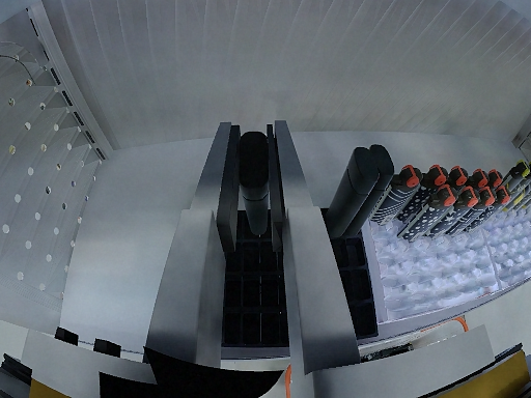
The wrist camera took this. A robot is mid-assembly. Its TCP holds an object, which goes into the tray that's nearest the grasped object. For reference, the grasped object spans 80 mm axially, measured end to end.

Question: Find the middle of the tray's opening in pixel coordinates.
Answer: (259, 225)
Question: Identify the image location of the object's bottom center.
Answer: (258, 218)
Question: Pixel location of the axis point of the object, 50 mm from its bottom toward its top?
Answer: (256, 189)
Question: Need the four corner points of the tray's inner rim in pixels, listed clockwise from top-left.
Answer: (194, 213), (325, 210), (329, 236), (191, 239)
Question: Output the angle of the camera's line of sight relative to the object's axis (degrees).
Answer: 14.7°
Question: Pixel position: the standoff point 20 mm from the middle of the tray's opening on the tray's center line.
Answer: (258, 210)
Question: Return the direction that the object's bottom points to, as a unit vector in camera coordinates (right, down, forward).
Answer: [-0.01, 0.33, 0.94]
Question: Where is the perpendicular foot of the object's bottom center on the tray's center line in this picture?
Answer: (258, 214)
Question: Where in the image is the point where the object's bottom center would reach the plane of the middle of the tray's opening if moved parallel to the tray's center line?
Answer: (259, 229)
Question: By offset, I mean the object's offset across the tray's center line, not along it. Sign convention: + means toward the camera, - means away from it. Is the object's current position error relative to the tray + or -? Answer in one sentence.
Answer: The error is +.
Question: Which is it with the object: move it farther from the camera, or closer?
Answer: Move it farther from the camera, 3.1 mm.
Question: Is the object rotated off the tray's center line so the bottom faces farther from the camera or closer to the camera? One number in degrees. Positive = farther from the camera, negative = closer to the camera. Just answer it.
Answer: 14.5
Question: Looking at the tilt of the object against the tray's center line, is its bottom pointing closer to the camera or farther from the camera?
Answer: Farther
